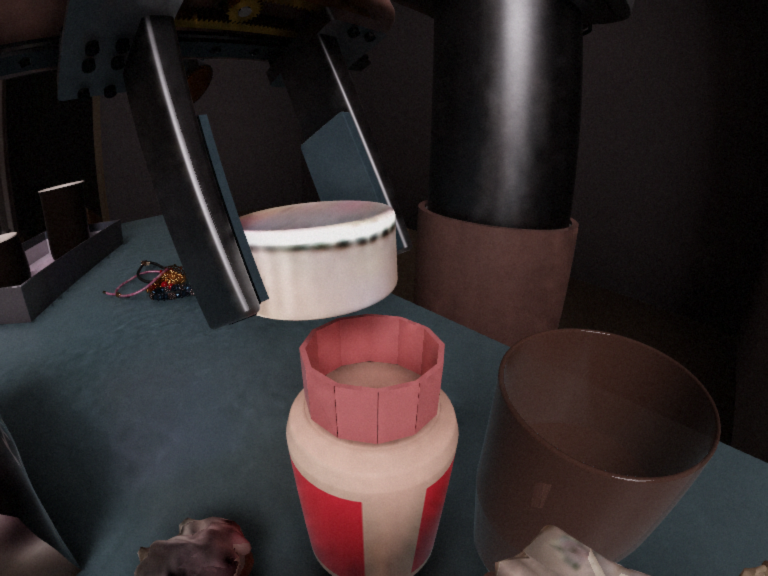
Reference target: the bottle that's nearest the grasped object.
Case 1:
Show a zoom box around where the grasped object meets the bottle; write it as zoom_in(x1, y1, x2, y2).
zoom_in(160, 120, 600, 560)
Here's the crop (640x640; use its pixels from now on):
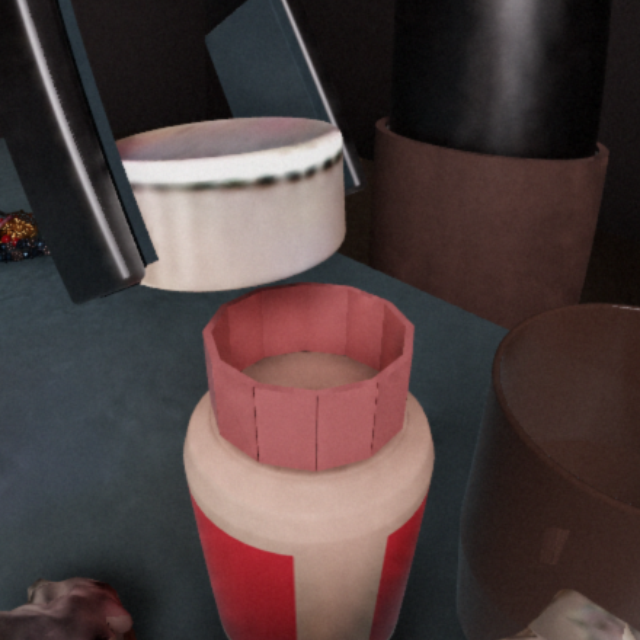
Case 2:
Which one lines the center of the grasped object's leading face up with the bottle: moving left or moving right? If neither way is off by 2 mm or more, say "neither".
Right
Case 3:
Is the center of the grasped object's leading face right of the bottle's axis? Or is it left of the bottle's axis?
Left
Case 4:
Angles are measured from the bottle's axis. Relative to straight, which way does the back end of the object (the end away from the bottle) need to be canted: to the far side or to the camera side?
Camera side
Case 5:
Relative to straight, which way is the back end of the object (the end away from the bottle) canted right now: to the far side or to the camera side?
Far side
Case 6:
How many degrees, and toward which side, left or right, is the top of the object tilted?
4 degrees, left
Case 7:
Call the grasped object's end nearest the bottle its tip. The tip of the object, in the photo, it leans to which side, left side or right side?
right
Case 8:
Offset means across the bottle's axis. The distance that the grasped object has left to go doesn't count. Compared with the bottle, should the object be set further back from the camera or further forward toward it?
Further forward
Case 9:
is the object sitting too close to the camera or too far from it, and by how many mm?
too far from the camera, 11.2 mm
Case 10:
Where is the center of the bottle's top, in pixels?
(309, 329)
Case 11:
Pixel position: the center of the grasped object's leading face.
(227, 242)
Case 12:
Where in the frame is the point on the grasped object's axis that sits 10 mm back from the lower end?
(221, 187)
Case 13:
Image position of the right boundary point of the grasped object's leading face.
(344, 233)
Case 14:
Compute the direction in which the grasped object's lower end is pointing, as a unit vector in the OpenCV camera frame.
[0.05, 0.93, 0.36]
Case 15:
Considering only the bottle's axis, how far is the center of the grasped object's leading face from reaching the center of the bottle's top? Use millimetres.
11.2 mm
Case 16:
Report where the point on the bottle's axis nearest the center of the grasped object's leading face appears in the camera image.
(309, 268)
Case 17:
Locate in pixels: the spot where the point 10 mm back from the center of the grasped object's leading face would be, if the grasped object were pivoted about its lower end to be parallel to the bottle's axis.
(225, 187)
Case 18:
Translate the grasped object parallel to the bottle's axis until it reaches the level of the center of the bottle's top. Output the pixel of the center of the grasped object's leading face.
(230, 299)
